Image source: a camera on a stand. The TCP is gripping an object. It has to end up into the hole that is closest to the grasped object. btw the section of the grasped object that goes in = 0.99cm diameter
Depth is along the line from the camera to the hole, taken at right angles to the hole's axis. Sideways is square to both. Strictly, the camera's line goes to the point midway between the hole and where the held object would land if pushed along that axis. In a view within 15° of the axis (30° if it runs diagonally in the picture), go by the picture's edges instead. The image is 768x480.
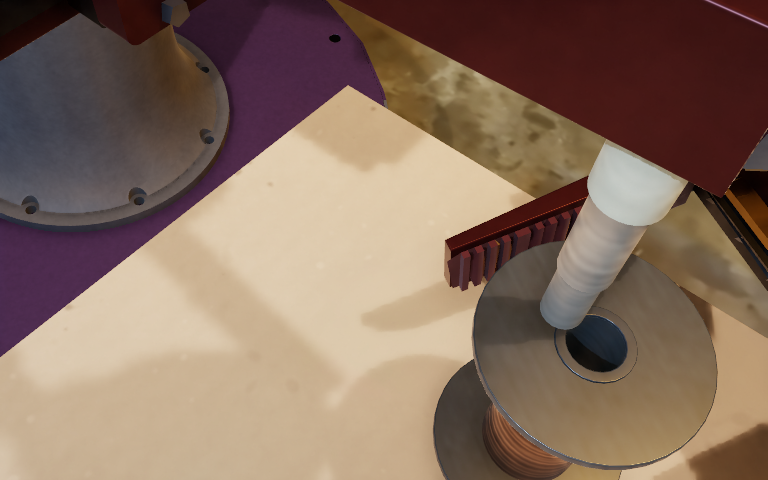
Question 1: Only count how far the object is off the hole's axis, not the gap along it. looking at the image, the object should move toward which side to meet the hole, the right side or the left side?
the right side
